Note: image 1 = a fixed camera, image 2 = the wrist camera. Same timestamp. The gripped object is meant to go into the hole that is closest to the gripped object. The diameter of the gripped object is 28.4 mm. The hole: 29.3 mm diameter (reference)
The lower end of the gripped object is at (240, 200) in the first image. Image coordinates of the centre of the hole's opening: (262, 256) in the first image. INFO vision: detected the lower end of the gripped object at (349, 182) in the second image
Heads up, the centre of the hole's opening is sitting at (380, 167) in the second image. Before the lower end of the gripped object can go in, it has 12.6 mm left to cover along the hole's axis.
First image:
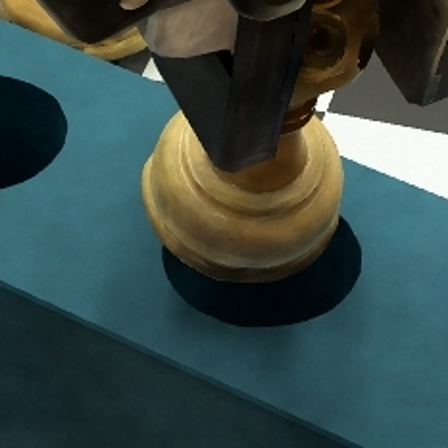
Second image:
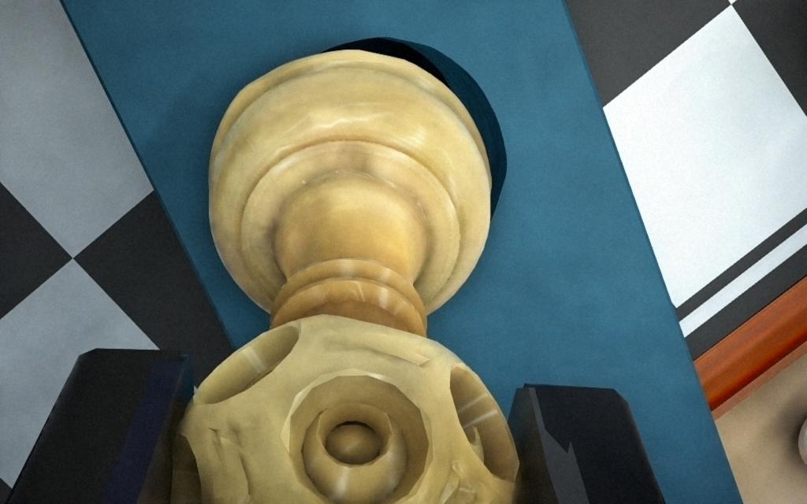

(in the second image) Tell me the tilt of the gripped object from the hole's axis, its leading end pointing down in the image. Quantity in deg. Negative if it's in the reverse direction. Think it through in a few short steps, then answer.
Leading end at (349, 182)
30 mm back along its center line: (343, 363)
If it were straight, that would be at (358, 249)
The difference has a component of 119.5 px down in the image
At about 13.27 px/mm, that's 119.5 / 13.27 = 9.0 mm
Its tail end leans asin(9.0 / 30) = 17° that way, so its leading end points up in the image
=> -17

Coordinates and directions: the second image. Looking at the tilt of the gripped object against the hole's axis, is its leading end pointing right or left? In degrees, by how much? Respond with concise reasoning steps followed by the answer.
Leading end at (349, 182)
30 mm back along its center line: (343, 363)
If it were straight, that would be at (358, 249)
The difference has a component of 16.3 px left
At about 13.89 px/mm, that's 16.3 / 13.89 = 1.2 mm
Its tail end leans asin(1.2 / 30) = 2° that way, so its leading end points right
=> 2 deg right

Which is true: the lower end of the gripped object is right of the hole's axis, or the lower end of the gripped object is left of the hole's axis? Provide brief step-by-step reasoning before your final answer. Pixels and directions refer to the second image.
Leading end at (349, 182), hole at (380, 167)
Gap along the axis ≈ 12.6 mm
Pushed straight in, it lands at (347, 165)
Its miss has a component of 33.1 px left
Scale that way ≈ 8.6 px/mm
Offset = 33.1 / 8.6 = 3.8 mm
=> left

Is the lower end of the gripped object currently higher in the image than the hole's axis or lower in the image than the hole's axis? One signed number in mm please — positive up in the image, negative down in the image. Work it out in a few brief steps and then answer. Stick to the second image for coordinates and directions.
Leading end at (349, 182), hole at (380, 167)
Gap along the axis ≈ 12.6 mm
Pushed straight in, it lands at (347, 165)
Its miss has a component of 3.1 px up in the image
Scale that way ≈ 8.54 px/mm
Offset = 3.1 / 8.54 = 0.4 mm
=> +0.4
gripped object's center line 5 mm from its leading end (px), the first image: (245, 181)
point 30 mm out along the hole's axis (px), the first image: (266, 96)
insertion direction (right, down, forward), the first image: [-0.05, 0.78, 0.62]
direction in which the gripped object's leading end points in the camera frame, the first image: [-0.20, 0.58, 0.79]
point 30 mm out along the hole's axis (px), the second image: (399, 218)
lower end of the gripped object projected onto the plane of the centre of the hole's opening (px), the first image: (239, 265)

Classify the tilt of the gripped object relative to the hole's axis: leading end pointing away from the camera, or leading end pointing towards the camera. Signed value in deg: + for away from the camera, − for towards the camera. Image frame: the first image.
+16

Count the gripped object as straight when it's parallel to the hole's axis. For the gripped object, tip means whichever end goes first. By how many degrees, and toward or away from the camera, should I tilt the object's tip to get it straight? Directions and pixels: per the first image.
16 degrees, toward the camera.
